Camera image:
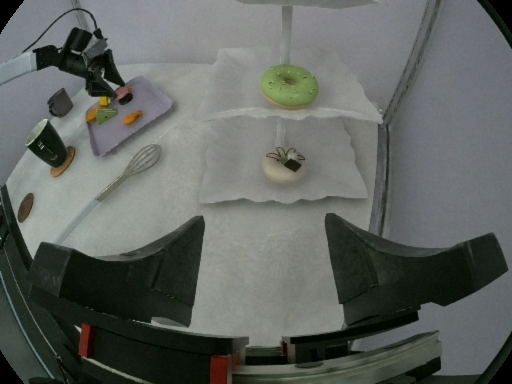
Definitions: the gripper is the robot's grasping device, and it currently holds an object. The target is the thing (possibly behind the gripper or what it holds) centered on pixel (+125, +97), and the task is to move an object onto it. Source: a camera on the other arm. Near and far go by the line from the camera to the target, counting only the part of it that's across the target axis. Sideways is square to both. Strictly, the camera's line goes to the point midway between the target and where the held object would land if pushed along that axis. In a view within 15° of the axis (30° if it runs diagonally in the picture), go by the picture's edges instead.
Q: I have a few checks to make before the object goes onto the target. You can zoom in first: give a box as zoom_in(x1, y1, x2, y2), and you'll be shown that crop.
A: zoom_in(80, 40, 180, 140)
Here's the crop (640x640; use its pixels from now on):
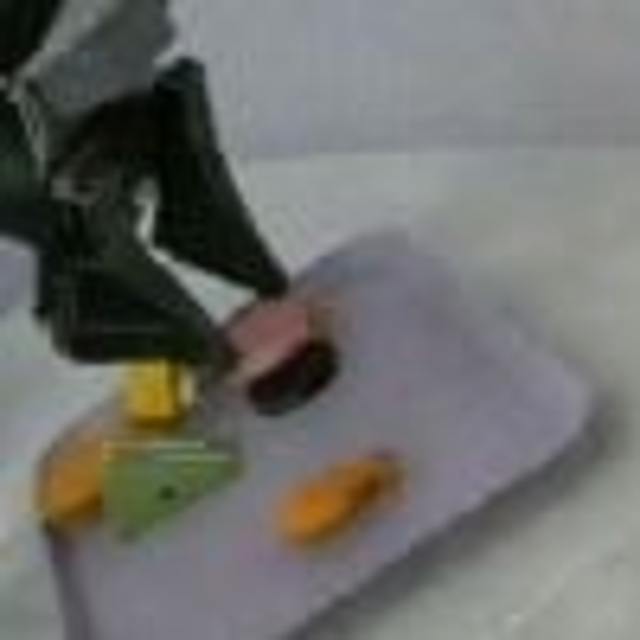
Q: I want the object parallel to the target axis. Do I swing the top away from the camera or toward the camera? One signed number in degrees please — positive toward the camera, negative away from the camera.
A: -5.3
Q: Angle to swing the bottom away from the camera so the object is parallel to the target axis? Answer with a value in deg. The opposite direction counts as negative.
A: -5.3
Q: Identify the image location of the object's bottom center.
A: (266, 348)
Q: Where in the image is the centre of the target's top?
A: (288, 367)
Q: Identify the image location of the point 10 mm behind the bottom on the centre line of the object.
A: (256, 332)
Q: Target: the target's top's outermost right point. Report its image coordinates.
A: (332, 340)
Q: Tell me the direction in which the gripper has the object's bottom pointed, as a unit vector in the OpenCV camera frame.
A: [0.05, 0.39, 0.92]
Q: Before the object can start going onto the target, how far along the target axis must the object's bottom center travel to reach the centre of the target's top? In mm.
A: Hard to tell from this far: roughly 0 to 47 mm. A closer look would settle it.
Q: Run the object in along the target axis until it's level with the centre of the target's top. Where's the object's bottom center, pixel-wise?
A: (278, 372)
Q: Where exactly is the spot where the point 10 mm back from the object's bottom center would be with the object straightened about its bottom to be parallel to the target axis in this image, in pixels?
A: (257, 330)
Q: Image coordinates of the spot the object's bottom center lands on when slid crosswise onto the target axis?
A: (276, 343)
